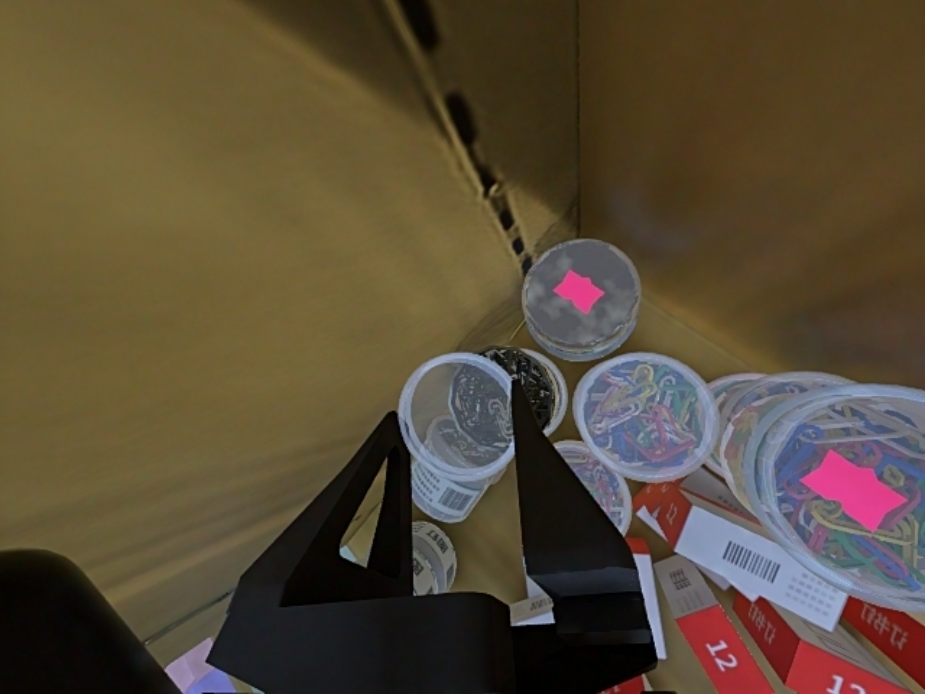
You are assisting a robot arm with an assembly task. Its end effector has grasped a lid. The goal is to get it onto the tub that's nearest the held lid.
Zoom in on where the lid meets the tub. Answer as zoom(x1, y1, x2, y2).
zoom(320, 250, 590, 520)
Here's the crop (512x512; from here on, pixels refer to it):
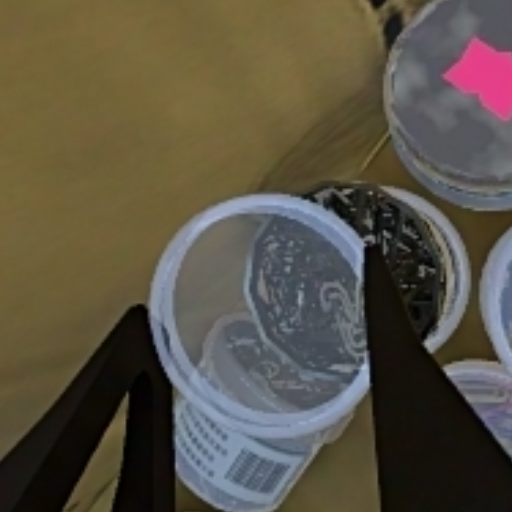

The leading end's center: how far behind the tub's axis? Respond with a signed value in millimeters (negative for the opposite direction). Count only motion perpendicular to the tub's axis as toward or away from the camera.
15.7

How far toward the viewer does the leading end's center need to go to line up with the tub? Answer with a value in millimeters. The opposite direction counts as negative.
15.7

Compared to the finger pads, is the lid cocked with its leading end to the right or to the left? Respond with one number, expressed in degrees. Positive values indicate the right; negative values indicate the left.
0

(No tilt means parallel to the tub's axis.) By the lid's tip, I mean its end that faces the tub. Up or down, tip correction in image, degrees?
Down 10°

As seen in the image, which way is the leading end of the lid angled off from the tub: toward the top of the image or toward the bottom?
top
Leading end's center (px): [270, 310]
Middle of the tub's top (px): [337, 279]
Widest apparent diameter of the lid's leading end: 237 px
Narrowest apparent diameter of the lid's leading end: 220 px
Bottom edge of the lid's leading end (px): [298, 424]
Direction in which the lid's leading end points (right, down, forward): [0.26, -0.06, 0.96]
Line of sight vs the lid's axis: 21°
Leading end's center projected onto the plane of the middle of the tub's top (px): [280, 307]
